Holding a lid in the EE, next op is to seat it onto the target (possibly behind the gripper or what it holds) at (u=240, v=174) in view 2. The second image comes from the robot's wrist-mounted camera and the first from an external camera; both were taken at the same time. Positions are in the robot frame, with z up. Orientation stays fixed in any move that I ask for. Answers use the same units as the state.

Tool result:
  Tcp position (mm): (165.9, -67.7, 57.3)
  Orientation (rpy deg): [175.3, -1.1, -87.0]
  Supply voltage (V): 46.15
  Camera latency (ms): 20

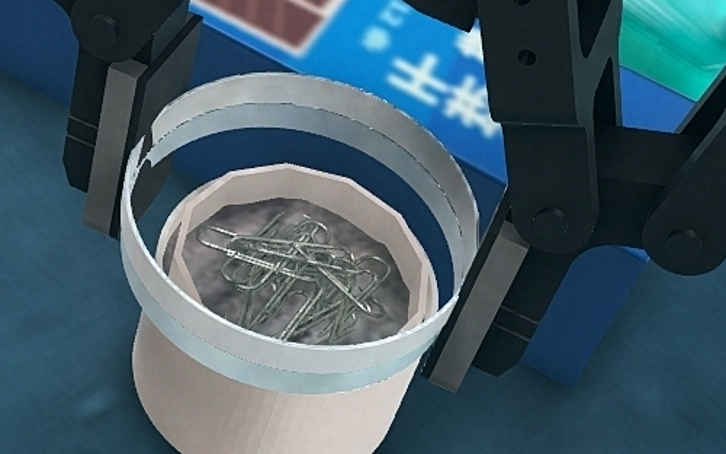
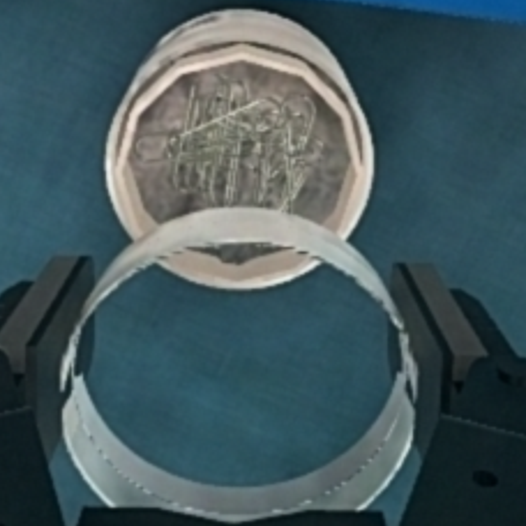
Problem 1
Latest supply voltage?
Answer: 46.15 V
